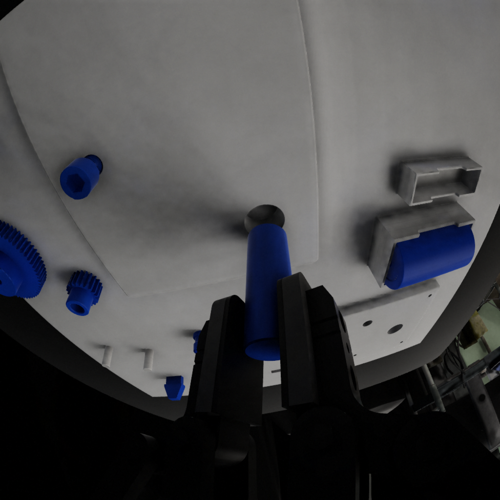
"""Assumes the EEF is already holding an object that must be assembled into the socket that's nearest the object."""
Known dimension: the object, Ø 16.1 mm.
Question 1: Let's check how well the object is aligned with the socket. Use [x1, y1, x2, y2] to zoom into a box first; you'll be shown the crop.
[120, 130, 330, 340]
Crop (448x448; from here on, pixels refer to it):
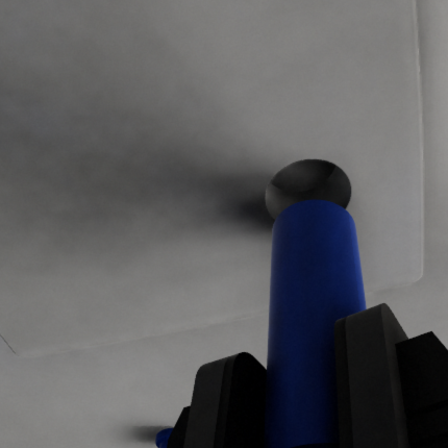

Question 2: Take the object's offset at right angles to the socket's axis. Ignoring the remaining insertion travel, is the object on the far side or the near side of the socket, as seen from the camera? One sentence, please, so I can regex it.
It is on the far side.

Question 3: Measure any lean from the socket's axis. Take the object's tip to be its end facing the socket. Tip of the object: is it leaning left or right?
Right.

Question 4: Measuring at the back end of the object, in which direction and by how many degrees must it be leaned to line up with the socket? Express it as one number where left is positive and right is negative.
-7°
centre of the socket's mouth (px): (308, 196)
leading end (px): (314, 231)
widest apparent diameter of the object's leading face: 83 px
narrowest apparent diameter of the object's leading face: 63 px
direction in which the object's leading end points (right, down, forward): [0.02, -0.69, 0.73]
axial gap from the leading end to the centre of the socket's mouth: 5.8 mm
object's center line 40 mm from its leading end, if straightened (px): (356, 409)
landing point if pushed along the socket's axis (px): (309, 212)
